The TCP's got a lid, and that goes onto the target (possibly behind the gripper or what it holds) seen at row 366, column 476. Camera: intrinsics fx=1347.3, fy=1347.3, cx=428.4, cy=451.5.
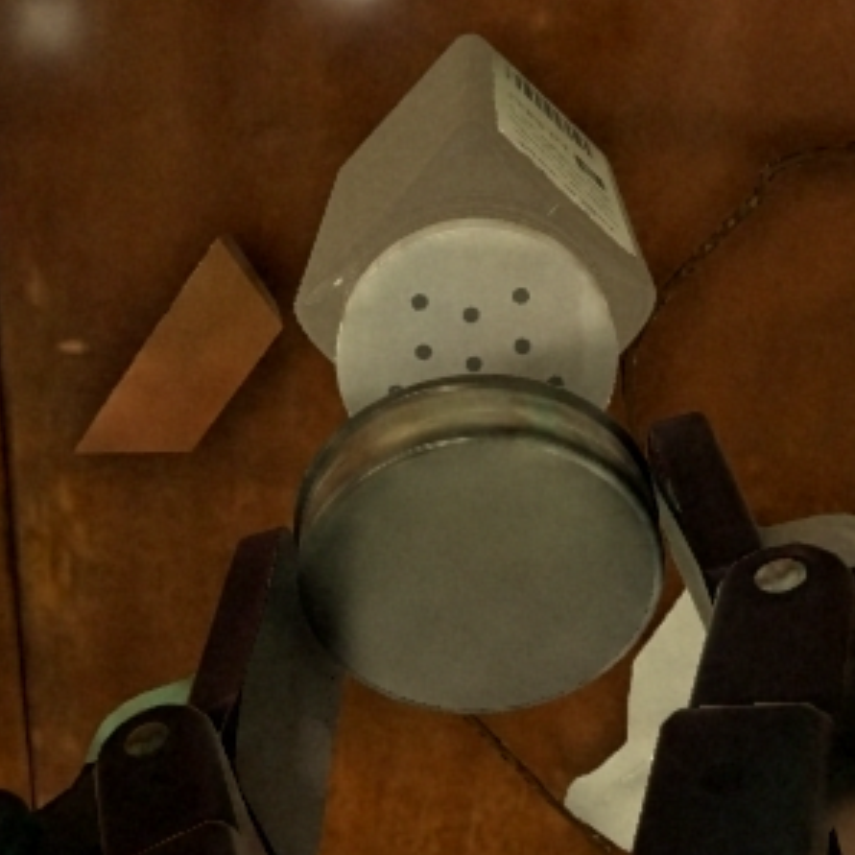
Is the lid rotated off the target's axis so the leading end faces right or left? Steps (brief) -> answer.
Leading end at (476, 526)
10 mm back along its center line: (481, 579)
If it were straight, that would be at (477, 568)
The difference has a component of 3.2 px right
At about 8.63 px/mm, that's 3.2 / 8.63 = 0.4 mm
Its back end leans asin(0.4 / 10) = 2° that way, so its leading end points left
Final answer: Left
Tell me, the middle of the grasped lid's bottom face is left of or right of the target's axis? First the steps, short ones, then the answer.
Leading end at (476, 526), target at (476, 366)
Gap along the axis ≈ 27.0 mm
Pushed straight on, it lands at (473, 432)
Its miss has a component of 4.9 px left
Scale that way ≈ 7.21 px/mm
Offset = 4.9 / 7.21 = 0.7 mm
Final answer: Left
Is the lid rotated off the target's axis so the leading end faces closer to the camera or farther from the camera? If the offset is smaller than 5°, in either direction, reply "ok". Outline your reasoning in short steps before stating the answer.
If it were straight, the lid would be seen about 29° from end-on
It's seen about 38° from end-on
Its back end leans 38 - 29 = 9° farther from the camera, so its leading end points closer to the camera
Final answer: Closer
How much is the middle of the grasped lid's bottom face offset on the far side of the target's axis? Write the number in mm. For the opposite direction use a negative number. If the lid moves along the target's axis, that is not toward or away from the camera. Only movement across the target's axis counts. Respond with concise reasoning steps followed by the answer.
Leading end at (476, 526), target at (476, 366)
Gap along the axis ≈ 27.0 mm
Pushed straight on, it lands at (473, 432)
Its miss has a component of 65.0 px farther from the camera
Scale that way ≈ 6.59 px/mm
Offset = 65.0 / 6.59 = 9.9 mm
Final answer: +9.9
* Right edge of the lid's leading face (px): (659, 516)
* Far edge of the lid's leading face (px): (479, 659)
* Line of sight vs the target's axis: 23°
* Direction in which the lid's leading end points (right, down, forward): [-0.03, -0.57, 0.82]
